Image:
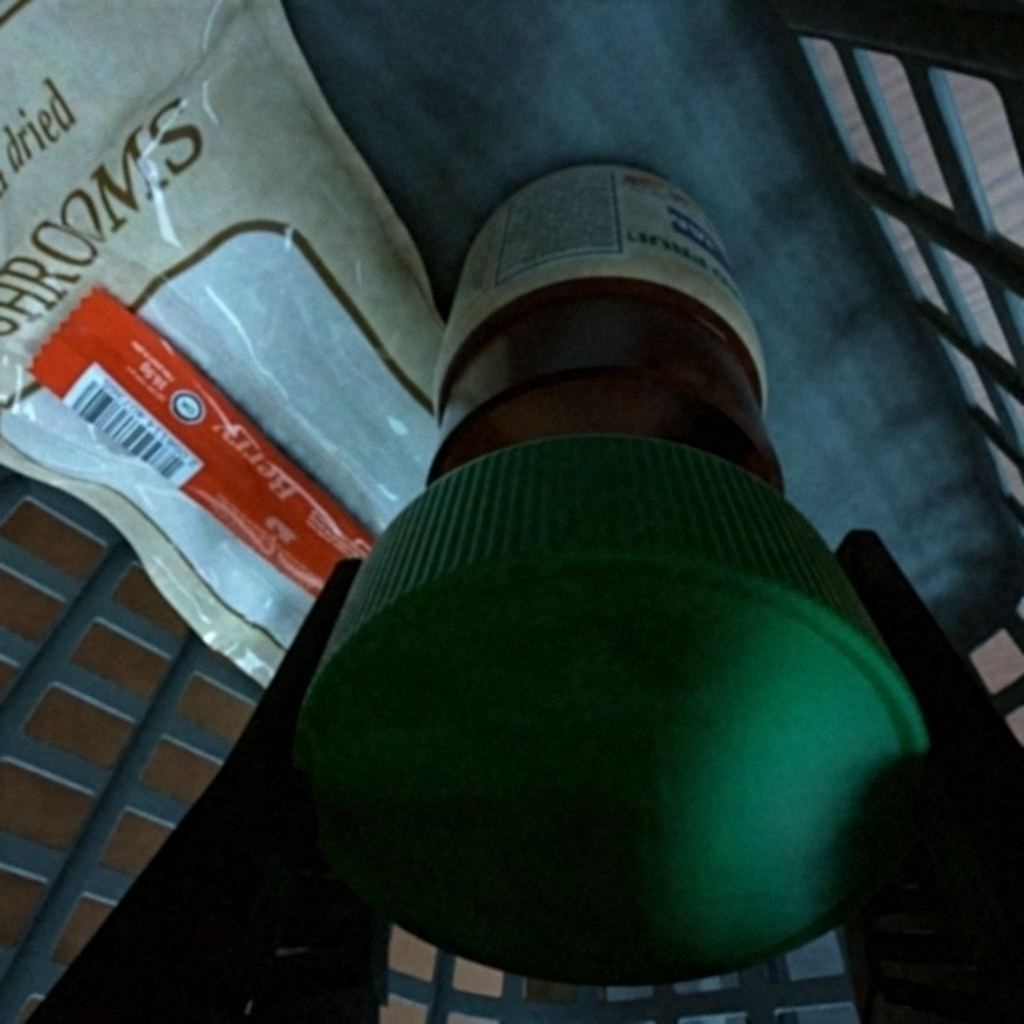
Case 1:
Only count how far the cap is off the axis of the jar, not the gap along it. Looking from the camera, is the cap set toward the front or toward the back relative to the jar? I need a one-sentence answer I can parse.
It is set toward the back.
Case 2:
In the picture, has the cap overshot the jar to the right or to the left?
It has overshot to the left.
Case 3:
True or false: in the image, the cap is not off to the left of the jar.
False
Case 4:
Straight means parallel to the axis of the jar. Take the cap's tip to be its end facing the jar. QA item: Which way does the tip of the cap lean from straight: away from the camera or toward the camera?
The tip leans 14° away from the camera.
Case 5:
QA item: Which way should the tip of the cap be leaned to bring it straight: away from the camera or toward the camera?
The tip should be leaned 14° toward the camera.
